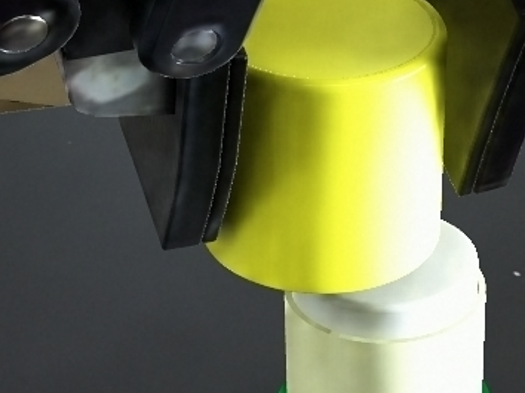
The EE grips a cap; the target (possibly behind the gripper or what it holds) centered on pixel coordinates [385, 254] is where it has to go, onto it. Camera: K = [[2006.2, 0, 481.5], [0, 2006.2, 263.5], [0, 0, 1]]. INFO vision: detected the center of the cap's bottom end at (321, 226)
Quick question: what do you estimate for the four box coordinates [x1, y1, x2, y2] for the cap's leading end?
[202, 165, 439, 294]
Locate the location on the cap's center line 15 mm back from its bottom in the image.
(322, 125)
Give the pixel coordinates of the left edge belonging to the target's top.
(290, 254)
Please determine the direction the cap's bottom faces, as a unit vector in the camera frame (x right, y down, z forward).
[-0.05, 0.83, 0.56]
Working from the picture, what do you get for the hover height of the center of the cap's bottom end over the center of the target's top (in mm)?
8.1
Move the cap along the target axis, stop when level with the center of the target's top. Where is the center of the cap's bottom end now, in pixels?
(322, 279)
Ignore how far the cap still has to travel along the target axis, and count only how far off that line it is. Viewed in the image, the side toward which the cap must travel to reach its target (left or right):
Right
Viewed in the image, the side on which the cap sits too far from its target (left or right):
Left
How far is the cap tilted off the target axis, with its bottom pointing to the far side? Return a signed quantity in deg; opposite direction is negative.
1
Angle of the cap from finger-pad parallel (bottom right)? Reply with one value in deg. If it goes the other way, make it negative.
-1
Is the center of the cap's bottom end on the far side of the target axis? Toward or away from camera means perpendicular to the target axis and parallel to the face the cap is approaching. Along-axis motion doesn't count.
No
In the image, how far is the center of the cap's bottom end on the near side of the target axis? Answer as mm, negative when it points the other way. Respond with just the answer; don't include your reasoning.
6.0
